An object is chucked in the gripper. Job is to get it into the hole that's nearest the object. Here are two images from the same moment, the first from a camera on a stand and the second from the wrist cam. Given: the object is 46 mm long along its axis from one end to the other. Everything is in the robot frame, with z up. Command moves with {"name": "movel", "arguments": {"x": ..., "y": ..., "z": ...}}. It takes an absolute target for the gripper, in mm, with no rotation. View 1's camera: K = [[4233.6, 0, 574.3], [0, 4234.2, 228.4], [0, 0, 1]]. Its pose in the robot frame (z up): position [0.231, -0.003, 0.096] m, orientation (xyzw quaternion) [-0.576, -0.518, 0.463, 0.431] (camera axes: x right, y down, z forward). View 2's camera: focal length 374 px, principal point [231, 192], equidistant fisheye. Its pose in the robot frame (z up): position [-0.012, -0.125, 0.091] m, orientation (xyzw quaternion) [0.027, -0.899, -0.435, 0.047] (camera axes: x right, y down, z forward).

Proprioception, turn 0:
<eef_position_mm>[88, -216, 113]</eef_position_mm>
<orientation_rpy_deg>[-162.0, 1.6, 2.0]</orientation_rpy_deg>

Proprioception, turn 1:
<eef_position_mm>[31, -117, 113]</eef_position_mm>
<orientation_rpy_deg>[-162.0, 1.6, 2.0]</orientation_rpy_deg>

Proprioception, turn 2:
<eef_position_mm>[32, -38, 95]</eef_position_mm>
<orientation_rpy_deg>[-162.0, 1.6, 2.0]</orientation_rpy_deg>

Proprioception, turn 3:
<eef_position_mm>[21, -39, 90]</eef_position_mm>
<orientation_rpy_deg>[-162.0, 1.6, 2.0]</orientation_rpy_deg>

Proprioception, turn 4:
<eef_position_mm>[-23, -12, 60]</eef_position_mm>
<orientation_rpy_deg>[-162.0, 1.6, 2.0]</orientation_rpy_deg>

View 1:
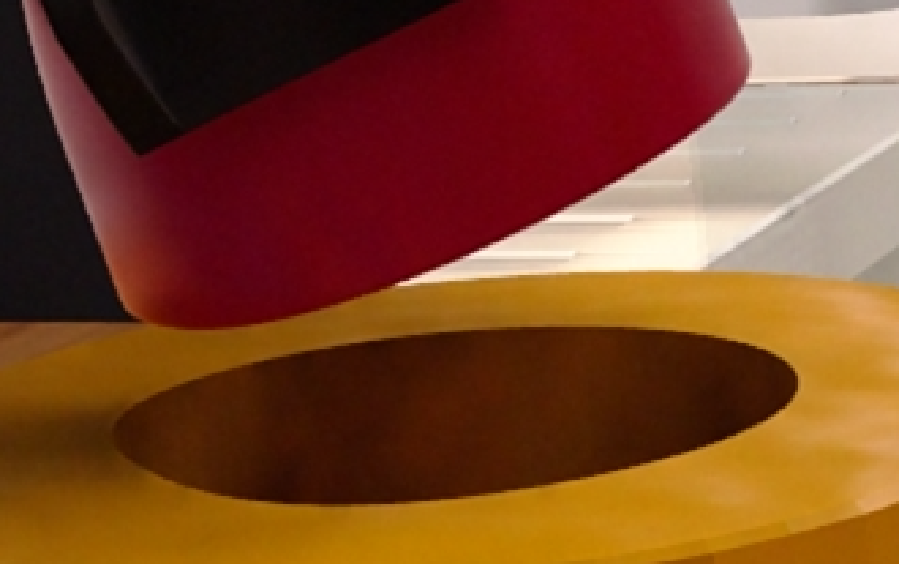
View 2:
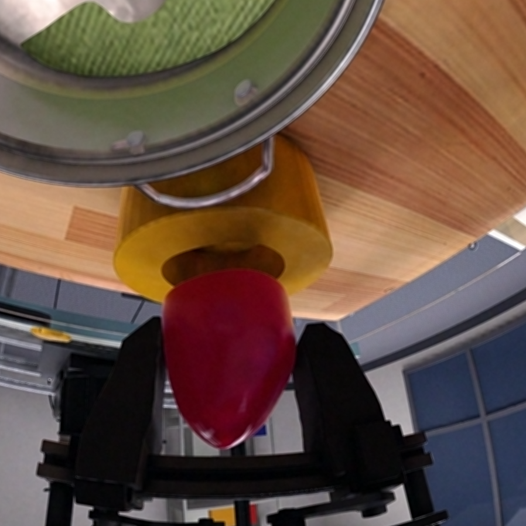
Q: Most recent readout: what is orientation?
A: [-162.0, 1.6, 2.0]
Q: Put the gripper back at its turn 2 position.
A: {"name": "movel", "arguments": {"x": 32, "y": -38, "z": 95}}
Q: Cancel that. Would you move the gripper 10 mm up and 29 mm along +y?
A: {"name": "movel", "arguments": {"x": -23, "y": 17, "z": 70}}
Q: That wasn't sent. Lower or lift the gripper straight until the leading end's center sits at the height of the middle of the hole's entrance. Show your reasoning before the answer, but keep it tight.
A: Now at [-23, -12, 60]
Move by [0, 0, -14]
x: -23 + 0 = -23
y: -12 + 0 = -12
z: 60 - 14 = 46
So: {"name": "movel", "arguments": {"x": -23, "y": -12, "z": 46}}
